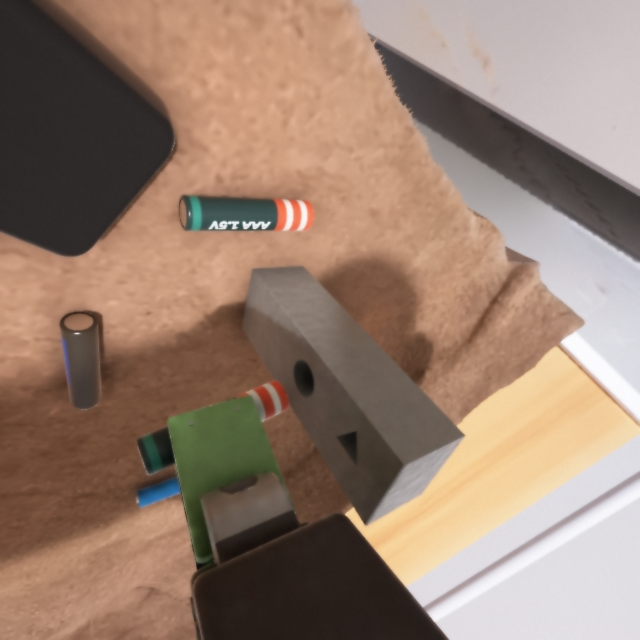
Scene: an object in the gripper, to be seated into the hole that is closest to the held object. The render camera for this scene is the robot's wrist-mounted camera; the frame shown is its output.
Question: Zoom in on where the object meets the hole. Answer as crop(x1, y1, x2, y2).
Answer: crop(240, 340, 340, 440)
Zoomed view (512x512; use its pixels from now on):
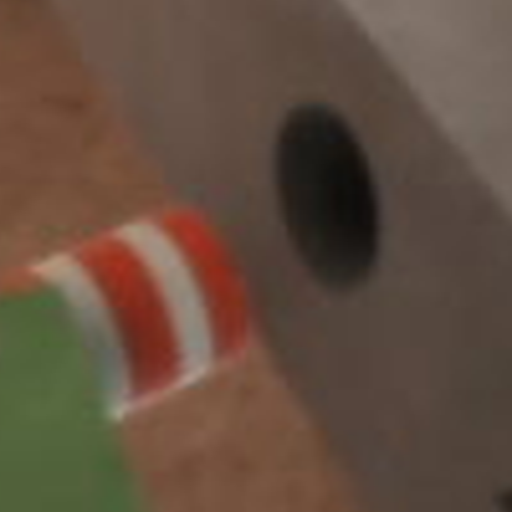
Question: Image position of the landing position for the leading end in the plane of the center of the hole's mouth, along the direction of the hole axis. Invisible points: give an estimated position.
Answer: [314, 250]
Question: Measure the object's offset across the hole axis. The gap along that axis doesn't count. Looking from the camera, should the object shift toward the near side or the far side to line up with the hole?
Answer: Near side
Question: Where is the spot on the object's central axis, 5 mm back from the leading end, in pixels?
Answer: [156, 305]
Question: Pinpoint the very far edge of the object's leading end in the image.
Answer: [195, 280]
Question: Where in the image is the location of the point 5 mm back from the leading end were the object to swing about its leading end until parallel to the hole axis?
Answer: [154, 293]
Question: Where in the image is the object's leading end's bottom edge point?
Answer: [253, 349]
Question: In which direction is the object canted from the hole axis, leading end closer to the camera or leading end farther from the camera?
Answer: closer
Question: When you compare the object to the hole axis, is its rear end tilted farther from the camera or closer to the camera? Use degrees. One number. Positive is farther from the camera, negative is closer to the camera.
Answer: 4
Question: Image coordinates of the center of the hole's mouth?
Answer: [325, 197]
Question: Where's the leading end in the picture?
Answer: [224, 274]
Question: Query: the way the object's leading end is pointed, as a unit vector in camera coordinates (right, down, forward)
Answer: [0.81, -0.28, 0.52]
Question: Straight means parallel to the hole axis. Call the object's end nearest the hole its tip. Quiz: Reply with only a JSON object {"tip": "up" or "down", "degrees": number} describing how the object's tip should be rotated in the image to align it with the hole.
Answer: {"tip": "down", "degrees": 9}
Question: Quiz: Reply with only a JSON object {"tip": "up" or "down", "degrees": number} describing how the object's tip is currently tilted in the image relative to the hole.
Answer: {"tip": "up", "degrees": 9}
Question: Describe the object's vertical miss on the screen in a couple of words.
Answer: Too far down
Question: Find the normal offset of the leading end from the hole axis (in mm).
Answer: 4 mm
